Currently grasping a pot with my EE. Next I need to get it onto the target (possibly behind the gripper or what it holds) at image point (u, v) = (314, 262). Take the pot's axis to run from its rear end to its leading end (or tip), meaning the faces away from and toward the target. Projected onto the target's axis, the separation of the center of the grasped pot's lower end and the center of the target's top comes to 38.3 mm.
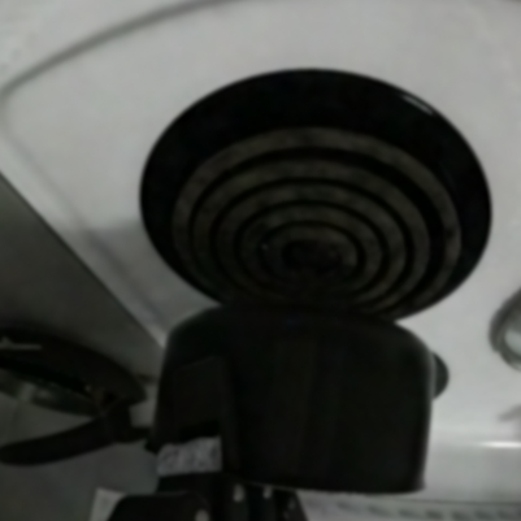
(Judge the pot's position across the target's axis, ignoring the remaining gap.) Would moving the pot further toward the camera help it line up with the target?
Yes

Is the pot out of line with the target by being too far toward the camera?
No

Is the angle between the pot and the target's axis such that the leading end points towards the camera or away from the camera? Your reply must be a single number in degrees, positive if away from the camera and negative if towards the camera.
-13

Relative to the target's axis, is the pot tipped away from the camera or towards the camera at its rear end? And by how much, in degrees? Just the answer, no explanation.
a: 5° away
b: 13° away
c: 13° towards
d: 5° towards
b

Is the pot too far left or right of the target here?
left

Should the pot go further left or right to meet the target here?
right
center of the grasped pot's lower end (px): [301, 339]
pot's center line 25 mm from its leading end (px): [296, 388]
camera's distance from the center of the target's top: 20.1 cm
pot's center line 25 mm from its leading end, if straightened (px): [297, 385]
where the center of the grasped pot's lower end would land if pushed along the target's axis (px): [305, 277]
